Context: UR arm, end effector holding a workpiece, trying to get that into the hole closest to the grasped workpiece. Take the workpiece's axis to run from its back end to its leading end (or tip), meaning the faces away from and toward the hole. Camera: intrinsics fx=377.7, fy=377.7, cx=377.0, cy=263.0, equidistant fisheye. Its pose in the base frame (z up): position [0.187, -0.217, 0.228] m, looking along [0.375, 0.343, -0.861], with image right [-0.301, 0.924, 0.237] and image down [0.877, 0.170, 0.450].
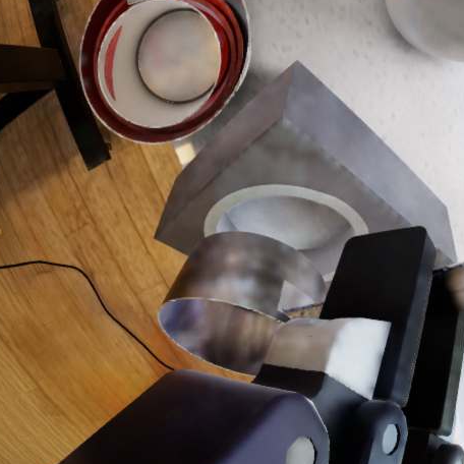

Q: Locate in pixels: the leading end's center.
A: [257, 277]
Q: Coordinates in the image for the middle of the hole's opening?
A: [286, 243]
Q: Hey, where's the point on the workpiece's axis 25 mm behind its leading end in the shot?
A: [238, 339]
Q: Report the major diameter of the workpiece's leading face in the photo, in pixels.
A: 139 px
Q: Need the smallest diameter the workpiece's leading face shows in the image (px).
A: 77 px
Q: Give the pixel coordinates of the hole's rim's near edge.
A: [295, 195]
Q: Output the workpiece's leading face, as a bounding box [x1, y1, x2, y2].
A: [191, 228, 326, 314]
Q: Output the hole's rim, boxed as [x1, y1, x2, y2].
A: [216, 195, 355, 279]
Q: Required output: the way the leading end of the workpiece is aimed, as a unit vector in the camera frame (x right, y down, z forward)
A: [0.07, -0.78, 0.62]
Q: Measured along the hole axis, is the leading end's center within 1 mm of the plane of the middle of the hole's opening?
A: No
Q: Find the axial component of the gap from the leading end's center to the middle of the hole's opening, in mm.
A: 17.5 mm
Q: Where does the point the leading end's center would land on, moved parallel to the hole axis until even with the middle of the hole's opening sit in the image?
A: [262, 238]
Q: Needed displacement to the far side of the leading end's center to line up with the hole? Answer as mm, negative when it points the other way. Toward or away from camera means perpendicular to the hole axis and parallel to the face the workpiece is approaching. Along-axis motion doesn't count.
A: 0.8
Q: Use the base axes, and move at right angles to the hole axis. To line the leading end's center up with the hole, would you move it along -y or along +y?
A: +y
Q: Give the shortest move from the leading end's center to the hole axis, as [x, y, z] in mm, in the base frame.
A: [0.0, 9.4, 0.0]
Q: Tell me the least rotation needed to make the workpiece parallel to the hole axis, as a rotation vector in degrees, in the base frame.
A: [-7, 3, 4]
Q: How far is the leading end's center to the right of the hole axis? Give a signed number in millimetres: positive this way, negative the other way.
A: -9.3
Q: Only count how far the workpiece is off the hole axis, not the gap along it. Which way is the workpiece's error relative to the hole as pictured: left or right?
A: Left
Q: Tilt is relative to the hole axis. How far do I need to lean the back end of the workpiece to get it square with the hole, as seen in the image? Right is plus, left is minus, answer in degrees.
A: 8.1°
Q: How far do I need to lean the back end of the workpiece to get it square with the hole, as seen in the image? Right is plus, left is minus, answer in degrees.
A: 8.1°
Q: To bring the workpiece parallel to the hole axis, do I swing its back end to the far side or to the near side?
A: Far side
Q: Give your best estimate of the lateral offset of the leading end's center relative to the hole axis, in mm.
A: 9.4 mm
